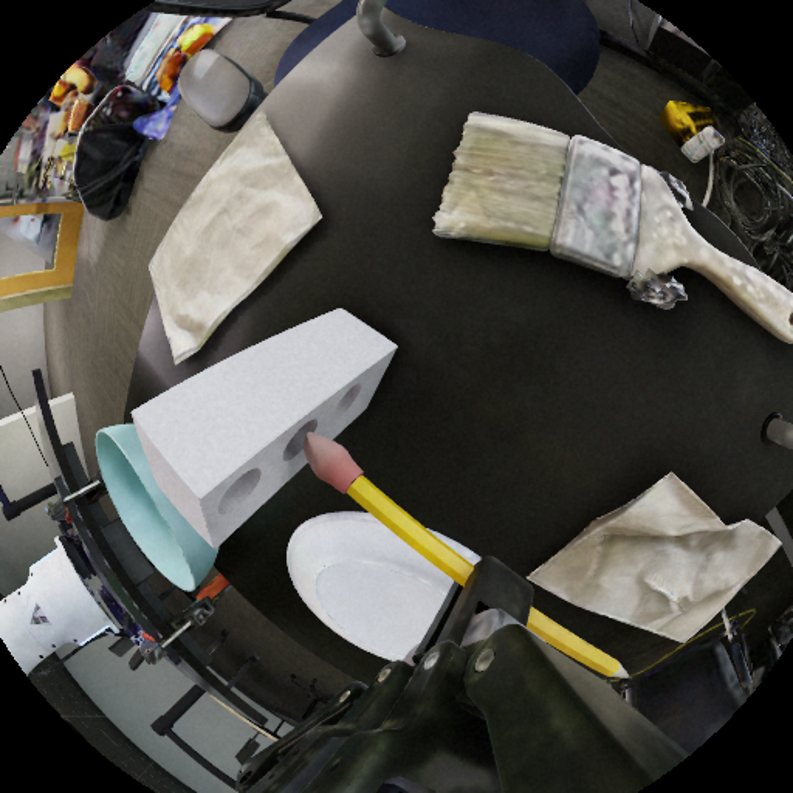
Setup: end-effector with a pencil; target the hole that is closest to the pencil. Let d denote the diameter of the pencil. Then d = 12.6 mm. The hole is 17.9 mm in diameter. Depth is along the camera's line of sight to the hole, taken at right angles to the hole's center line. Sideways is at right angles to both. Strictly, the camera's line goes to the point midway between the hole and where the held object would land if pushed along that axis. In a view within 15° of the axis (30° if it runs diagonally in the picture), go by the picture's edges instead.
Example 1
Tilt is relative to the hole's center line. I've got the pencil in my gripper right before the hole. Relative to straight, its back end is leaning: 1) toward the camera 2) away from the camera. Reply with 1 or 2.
1
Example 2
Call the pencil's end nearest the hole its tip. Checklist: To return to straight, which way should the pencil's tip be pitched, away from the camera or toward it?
The tip should be pitched 3.2° toward the camera.
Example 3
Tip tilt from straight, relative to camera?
3.2° away from the camera.
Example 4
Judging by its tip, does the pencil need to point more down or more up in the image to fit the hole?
down
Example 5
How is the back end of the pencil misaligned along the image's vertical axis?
Tilted down
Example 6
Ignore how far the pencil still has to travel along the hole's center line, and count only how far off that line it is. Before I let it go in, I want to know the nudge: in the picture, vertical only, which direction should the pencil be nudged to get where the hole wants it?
Down
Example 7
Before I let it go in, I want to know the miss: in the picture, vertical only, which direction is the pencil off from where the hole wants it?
Up
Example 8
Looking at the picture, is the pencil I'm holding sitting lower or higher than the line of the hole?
higher
